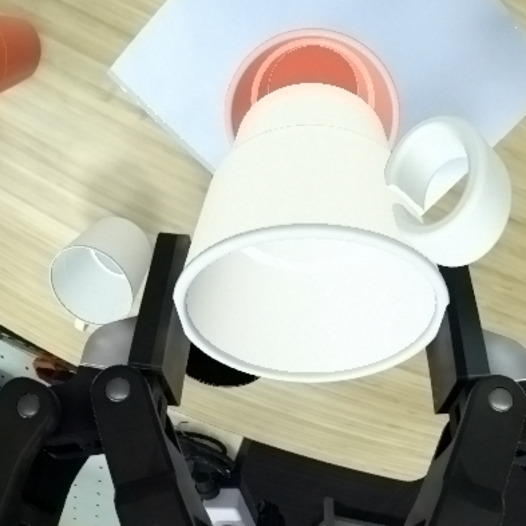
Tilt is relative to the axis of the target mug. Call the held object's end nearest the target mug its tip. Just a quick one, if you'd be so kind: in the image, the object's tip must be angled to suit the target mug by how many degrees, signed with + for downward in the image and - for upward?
+23°

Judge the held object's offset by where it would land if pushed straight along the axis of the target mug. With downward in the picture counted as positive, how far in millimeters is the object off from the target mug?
+5 mm
